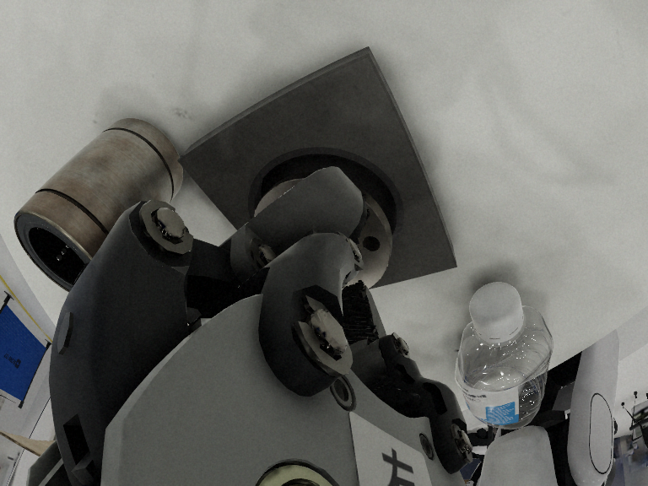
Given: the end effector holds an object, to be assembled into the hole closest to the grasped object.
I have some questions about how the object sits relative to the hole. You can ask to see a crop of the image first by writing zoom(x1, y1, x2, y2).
zoom(190, 90, 420, 320)
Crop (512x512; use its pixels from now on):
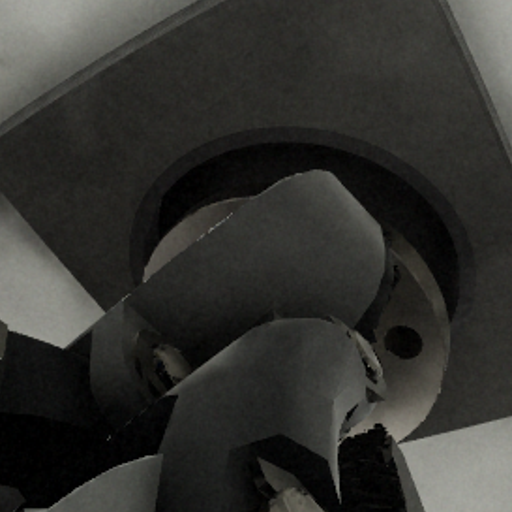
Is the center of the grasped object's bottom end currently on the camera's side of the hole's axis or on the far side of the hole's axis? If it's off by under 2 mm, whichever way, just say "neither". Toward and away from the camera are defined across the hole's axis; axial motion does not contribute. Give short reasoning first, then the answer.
Leading end at (294, 325), hole at (298, 284)
Gap along the axis ≈ 10.8 mm
Pushed straight in, it lands at (301, 287)
Its miss has a component of 2.4 px away from the camera
Scale that way ≈ 3.92 px/mm
Offset = 2.4 / 3.92 = 0.6 mm
=> neither
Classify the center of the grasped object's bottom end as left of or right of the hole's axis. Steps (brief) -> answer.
Leading end at (294, 325), hole at (298, 284)
Gap along the axis ≈ 10.8 mm
Pushed straight in, it lands at (301, 287)
Its miss has a component of 3.9 px right
Scale that way ≈ 5.18 px/mm
Offset = 3.9 / 5.18 = 0.8 mm
=> Right
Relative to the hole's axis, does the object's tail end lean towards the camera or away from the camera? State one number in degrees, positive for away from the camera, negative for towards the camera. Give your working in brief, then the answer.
Leading end at (294, 325)
10 mm back along its center line: (277, 358)
If it were straight, that would be at (286, 365)
The difference has a component of 4.0 px towards the camera
At about 3.96 px/mm, that's 4.0 / 3.96 = 1.0 mm
Its tail end leans asin(1.0 / 10) = 6° that way, so its leading end points away from the camera
=> -6
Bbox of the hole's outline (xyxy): [144, 142, 459, 391]
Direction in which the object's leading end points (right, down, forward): [0.29, -0.58, 0.76]
